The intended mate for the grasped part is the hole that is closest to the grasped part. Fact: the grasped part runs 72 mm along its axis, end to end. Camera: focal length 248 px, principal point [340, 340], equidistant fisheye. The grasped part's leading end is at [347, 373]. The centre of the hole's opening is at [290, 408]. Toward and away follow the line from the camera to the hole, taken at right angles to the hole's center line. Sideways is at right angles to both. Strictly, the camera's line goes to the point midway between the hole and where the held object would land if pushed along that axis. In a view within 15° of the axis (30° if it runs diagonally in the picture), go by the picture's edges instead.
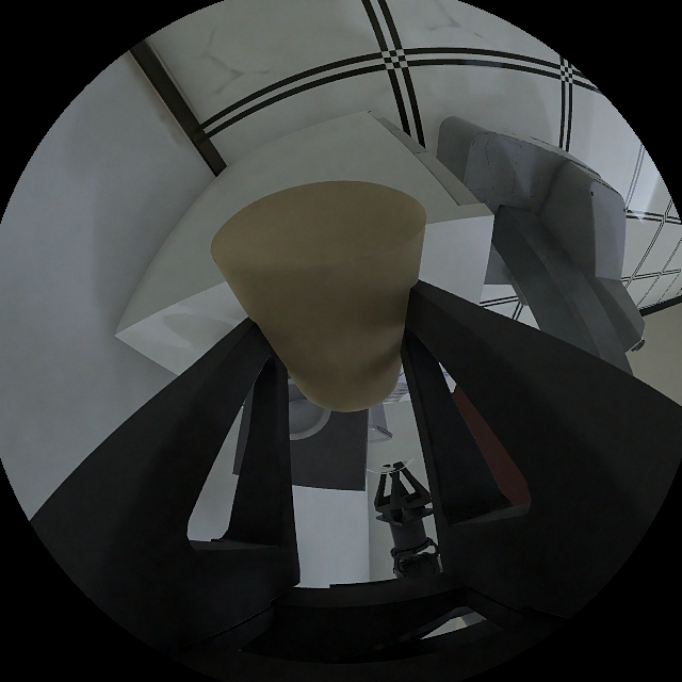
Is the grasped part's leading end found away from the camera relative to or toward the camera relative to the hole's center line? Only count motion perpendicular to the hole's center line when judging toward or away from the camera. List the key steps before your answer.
Leading end at [347, 373], hole at [290, 408]
Gap along the axis ≈ 63.2 mm
Pushed straight in, it lands at [353, 411]
Its miss has a component of 36.0 px toward the camera
Scale that way ≈ 1.44 px/mm
Offset = 36.0 / 1.44 = 25.0 mm
Final answer: Toward

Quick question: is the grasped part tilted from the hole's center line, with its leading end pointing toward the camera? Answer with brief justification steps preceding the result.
Leading end at [347, 373]
50 mm back along its center line: [329, 287]
If it were straight, that would be at [334, 291]
The difference has a component of 5.4 px away from the camera
At about 3.15 px/mm, that's 5.4 / 3.15 = 1.7 mm
Its rear end leans asin(1.7 / 50) = 2° that way, so its leading end points toward the camera
Final answer: Yes

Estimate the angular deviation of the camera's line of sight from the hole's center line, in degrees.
22 deg

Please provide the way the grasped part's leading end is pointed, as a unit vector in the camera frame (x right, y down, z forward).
[0.11, 0.53, 0.84]

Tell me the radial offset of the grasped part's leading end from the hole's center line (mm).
42.4 mm
